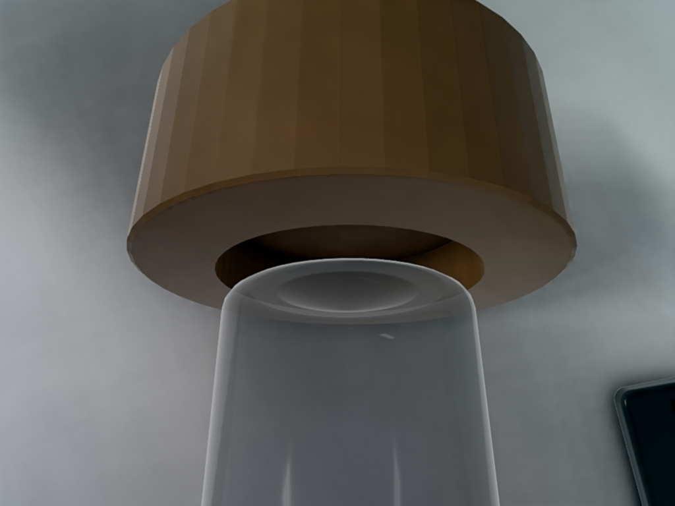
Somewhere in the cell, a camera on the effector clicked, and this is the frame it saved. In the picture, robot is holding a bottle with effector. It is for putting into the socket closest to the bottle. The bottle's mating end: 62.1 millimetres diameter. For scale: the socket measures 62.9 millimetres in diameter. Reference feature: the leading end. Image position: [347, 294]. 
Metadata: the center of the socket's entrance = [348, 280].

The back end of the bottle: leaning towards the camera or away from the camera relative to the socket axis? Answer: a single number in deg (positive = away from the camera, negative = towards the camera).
0
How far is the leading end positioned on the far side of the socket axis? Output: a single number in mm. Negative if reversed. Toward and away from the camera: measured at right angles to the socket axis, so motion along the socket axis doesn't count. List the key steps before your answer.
Leading end at [347, 294], socket at [348, 280]
Gap along the axis ≈ 1.3 mm
Pushed straight in, it lands at [347, 289]
Its miss has a component of 9.7 px away from the camera
Scale that way ≈ 1.21 px/mm
Offset = 9.7 / 1.21 = 8.0 mm
Final answer: +8.0
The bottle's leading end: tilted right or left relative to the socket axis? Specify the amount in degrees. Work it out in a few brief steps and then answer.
Leading end at [347, 294]
30 mm back along its center line: [348, 418]
If it were straight, that would be at [347, 418]
The difference has a component of 1.3 px right
At about 4.29 px/mm, that's 1.3 / 4.29 = 0.3 mm
Its back end leans asin(0.3 / 30) = 1° that way, so its leading end points left
Final answer: 1° left
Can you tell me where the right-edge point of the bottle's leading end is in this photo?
[460, 293]
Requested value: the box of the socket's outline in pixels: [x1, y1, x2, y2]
[215, 224, 484, 311]
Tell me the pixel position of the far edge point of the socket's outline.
[348, 312]
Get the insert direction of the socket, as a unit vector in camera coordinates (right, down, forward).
[0.01, -0.93, 0.37]
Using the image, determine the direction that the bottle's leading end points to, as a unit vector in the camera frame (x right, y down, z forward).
[0.00, -0.93, 0.37]
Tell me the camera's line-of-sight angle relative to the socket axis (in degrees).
72
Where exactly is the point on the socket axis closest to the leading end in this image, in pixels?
[348, 285]
